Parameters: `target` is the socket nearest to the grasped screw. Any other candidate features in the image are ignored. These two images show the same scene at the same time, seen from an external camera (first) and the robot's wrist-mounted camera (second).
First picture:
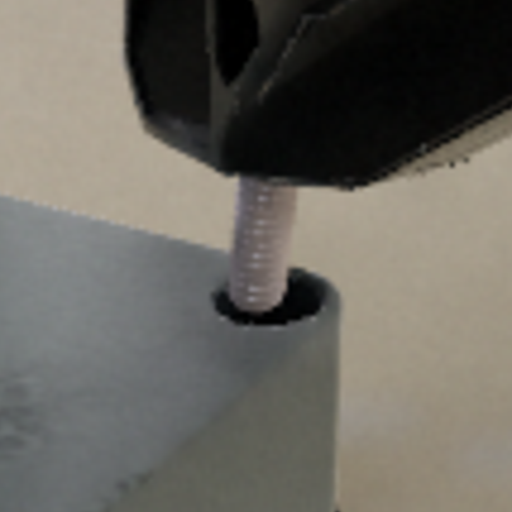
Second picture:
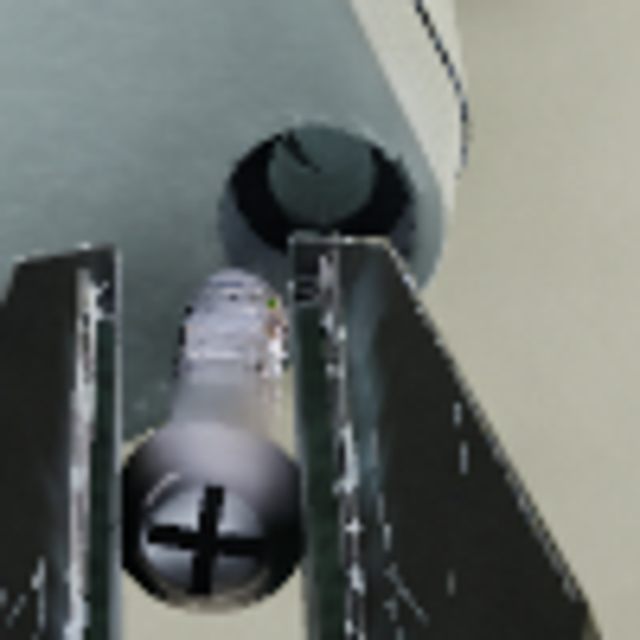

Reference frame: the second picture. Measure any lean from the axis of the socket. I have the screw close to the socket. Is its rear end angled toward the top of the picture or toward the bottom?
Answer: Bottom
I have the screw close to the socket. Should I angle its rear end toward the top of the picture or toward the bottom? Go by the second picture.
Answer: Top
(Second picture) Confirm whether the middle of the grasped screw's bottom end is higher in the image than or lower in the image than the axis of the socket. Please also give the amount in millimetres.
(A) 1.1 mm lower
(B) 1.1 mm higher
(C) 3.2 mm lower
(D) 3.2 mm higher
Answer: C
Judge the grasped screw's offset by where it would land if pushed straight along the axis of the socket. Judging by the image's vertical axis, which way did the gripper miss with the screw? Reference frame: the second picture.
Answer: Down
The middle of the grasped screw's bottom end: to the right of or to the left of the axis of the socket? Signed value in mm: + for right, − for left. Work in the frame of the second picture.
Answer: -3.2
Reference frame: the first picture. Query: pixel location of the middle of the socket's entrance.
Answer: (268, 296)
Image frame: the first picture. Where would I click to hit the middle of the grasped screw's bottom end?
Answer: (255, 300)
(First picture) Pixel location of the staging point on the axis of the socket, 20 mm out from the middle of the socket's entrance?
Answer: (282, 38)
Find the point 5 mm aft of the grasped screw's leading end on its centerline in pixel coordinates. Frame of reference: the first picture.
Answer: (261, 240)
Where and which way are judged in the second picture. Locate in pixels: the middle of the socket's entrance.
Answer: (315, 224)
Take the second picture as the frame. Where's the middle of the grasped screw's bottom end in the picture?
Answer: (235, 312)
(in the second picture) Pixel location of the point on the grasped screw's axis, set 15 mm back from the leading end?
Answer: (218, 446)
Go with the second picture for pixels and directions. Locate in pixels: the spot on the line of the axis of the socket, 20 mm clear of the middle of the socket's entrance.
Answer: (300, 355)
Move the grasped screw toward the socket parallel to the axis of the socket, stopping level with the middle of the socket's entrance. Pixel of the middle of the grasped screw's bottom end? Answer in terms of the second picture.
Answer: (237, 298)
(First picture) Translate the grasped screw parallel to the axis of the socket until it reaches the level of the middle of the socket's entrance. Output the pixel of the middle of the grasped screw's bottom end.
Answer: (254, 326)
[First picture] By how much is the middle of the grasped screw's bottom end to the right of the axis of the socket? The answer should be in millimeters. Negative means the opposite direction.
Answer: -0.9
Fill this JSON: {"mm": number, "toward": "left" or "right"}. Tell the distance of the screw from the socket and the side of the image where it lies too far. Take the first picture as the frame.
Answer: {"mm": 0.9, "toward": "left"}
